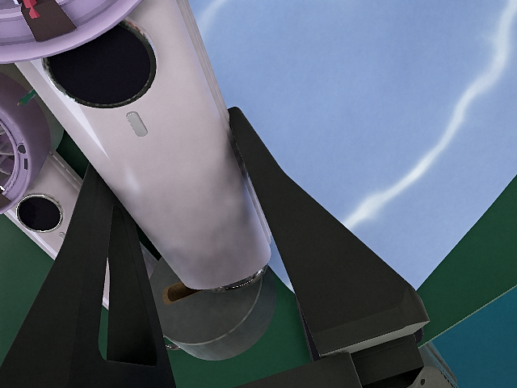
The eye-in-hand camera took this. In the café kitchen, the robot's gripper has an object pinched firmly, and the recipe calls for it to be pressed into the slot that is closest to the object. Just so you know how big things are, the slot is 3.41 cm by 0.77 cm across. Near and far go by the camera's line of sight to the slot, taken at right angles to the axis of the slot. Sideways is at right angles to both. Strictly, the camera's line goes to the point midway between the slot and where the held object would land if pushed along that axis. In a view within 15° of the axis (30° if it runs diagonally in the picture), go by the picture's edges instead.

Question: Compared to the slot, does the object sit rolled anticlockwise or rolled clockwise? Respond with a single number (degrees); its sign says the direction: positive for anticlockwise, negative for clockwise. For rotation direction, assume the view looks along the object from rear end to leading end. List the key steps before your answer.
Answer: Across its leading end, its midline runs from [225, 291] to [254, 282]
Matched to the slot, that would run from [226, 291] to [254, 282]
So it's rolled about 1° clockwise
Final answer: -1
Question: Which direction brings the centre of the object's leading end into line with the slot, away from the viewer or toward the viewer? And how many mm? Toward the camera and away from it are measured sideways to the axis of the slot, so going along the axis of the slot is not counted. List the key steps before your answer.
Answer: Leading end at [240, 286], slot at [202, 281]
Gap along the axis ≈ 2.6 mm
Pushed straight in, it lands at [242, 289]
Its miss has a component of 32.4 px toward the viewer
Scale that way ≈ 1.94 px/mm
Offset = 32.4 / 1.94 = 16.7 mm
Final answer: 16.7 mm away
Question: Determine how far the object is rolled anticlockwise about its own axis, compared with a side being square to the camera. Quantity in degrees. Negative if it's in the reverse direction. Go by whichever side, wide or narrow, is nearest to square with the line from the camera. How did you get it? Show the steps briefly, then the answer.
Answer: Across its leading end, its midline runs from [225, 291] to [254, 282]
Square to the camera, that would run from [227, 294] to [253, 279]
So it's rolled about 14° clockwise
Final answer: -14
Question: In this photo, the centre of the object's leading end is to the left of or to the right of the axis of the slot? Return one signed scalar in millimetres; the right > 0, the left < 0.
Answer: 10.7
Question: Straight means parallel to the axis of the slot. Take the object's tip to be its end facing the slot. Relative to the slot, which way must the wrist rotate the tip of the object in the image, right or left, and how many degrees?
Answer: Right, 5 degrees
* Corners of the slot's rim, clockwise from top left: [166, 288], [235, 260], [239, 275], [168, 303]
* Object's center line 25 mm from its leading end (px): [224, 258]
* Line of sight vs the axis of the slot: 34 deg
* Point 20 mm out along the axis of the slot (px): [183, 262]
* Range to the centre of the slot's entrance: 20.9 cm
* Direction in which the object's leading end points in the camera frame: [0.21, 0.59, 0.78]
